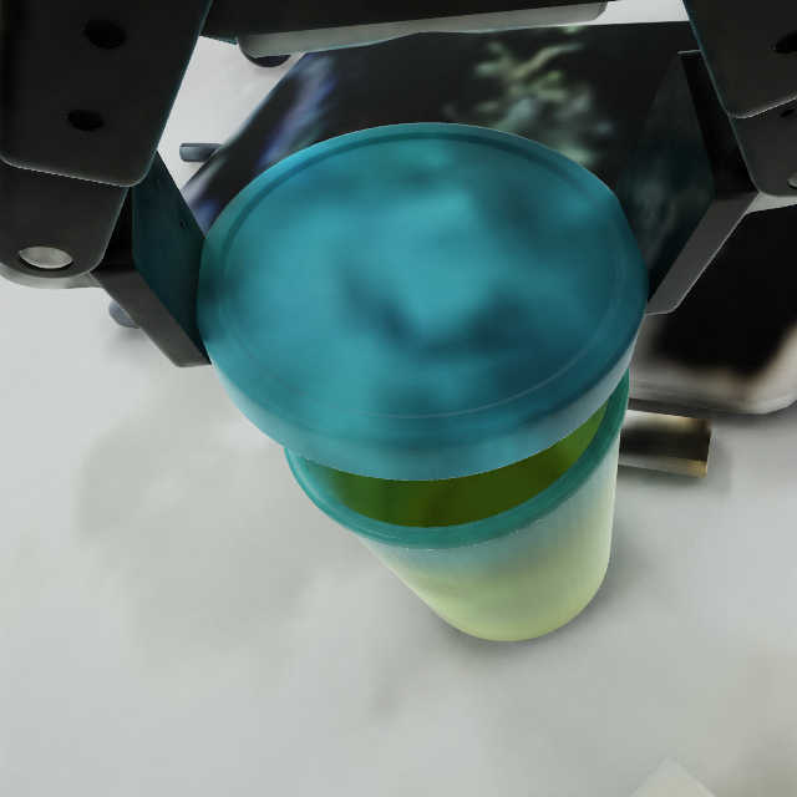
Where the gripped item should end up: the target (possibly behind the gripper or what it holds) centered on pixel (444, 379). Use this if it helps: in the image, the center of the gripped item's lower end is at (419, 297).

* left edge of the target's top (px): (279, 441)
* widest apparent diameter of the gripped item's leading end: 431 px
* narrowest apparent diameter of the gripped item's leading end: 315 px
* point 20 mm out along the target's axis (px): (416, 308)
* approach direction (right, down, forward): [0.27, 0.57, 0.78]
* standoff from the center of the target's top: 2.0 cm
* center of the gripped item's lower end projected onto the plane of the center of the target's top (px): (445, 367)
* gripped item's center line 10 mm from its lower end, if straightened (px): (403, 254)
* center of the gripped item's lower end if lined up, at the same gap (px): (417, 309)
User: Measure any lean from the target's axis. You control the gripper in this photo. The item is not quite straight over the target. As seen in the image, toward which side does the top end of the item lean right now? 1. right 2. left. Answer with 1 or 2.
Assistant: 1
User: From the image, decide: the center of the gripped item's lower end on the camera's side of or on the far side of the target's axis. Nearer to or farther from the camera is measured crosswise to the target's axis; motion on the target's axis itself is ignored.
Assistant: far side
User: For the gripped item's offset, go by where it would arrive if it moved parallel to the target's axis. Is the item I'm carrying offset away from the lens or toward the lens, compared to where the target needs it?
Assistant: It's offset away from the lens.
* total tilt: 13 deg
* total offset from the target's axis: 0.3 cm
